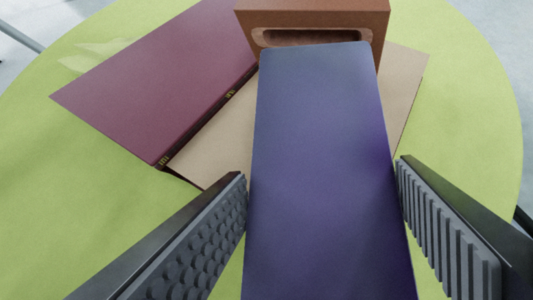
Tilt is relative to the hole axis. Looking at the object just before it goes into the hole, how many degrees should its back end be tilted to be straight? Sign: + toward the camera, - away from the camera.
+8°
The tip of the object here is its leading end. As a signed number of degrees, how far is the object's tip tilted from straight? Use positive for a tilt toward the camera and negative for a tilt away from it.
+8°
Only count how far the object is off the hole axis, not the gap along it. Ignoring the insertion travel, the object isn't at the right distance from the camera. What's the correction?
Move it farther from the camera.
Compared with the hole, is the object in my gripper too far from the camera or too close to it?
It's too close to the camera.
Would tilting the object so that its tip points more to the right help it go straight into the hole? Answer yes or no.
yes
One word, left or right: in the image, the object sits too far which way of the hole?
right
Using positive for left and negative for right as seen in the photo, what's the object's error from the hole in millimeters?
-2.9 mm
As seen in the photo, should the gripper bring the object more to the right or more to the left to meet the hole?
It should bring it more to the left.
